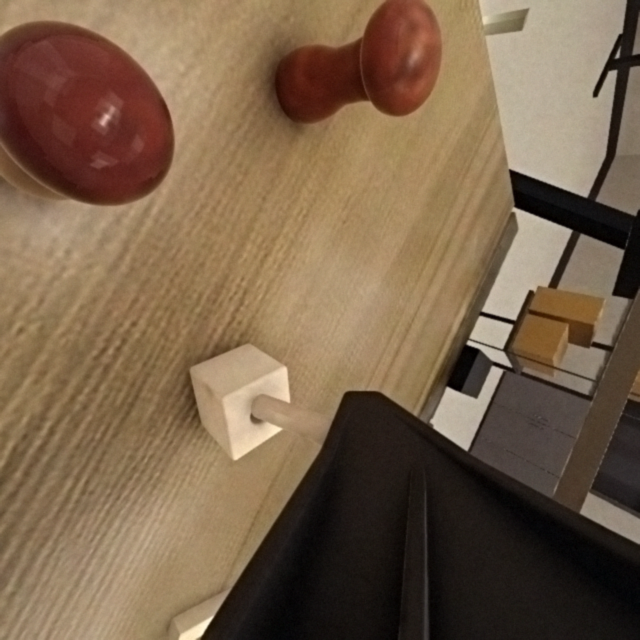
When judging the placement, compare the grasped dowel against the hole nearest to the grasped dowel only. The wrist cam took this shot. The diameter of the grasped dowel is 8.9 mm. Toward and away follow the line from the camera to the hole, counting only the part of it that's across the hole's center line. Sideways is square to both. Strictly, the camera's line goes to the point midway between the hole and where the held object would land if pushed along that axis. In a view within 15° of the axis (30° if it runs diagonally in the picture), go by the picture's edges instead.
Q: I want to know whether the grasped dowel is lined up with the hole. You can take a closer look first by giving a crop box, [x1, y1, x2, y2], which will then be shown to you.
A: [210, 340, 350, 480]
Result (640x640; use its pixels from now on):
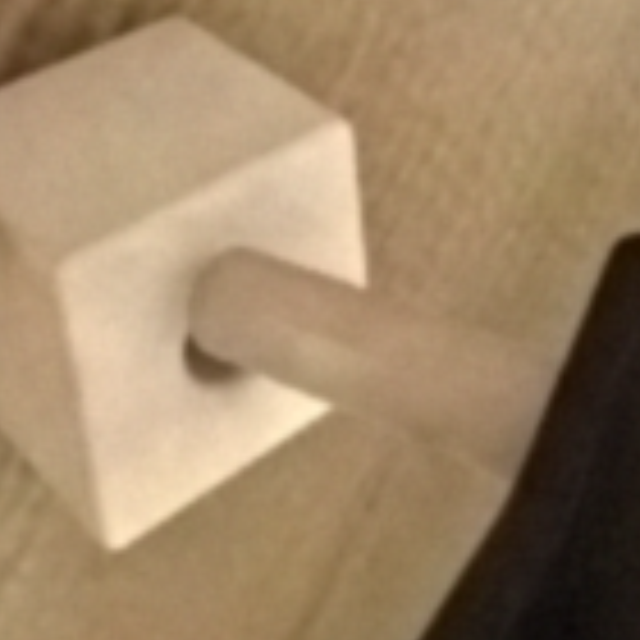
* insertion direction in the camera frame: [-0.69, -0.29, 0.66]
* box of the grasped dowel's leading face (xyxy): [184, 245, 266, 353]
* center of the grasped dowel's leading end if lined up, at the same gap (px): [248, 343]
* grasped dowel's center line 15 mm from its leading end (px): [361, 350]
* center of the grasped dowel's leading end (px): [226, 298]
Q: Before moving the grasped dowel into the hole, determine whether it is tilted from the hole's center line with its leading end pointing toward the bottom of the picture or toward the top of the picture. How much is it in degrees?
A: 13° down
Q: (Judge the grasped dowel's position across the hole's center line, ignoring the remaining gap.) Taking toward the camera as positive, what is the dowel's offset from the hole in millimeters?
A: 5.6 mm
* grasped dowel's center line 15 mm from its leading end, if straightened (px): [339, 392]
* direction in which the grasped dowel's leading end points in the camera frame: [-0.79, -0.10, 0.60]
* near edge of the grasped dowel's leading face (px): [197, 273]
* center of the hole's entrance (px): [239, 335]
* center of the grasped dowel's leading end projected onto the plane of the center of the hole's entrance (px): [217, 291]
